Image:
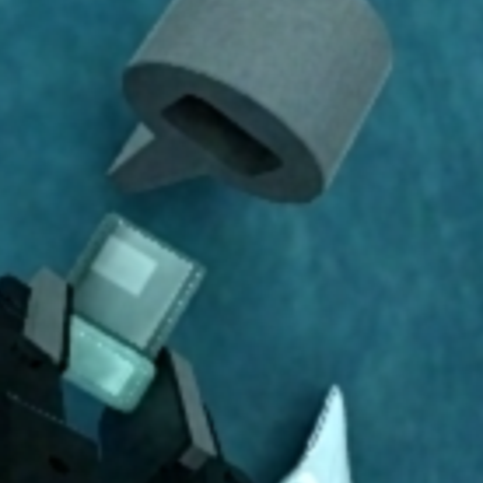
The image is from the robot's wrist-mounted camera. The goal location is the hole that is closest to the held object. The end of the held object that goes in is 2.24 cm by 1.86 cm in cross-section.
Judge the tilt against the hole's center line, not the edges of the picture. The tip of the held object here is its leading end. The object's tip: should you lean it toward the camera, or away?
away

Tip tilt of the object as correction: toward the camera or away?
As correction, the tip should be tilted 5° away from the camera.
